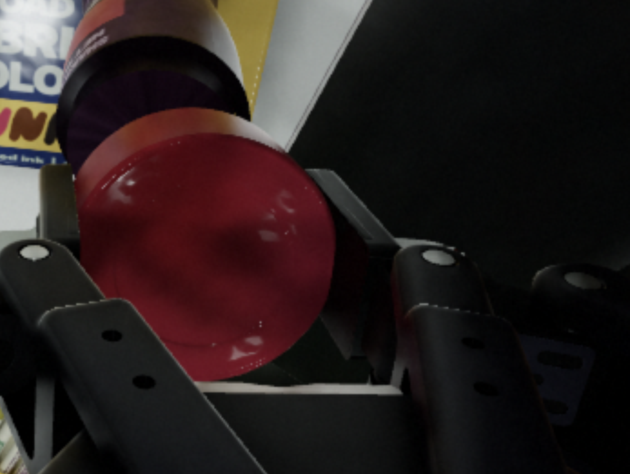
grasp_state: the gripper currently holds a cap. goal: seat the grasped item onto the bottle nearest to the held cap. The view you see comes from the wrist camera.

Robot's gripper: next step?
Tilt the cap's tail end 7 degrees to the left and 14 degrees further from the camera, pivoting on its leading end. Shift the cap 6 mm to the left and 2 mm further from the camera. Then guide it straight on.
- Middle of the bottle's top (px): [151, 148]
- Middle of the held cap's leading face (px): [184, 225]
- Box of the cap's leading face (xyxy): [63, 107, 305, 333]
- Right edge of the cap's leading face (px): [306, 215]
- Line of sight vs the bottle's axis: 30 degrees
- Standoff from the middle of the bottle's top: 35 mm
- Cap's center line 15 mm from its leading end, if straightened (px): [188, 271]
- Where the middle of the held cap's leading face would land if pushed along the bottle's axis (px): [178, 141]
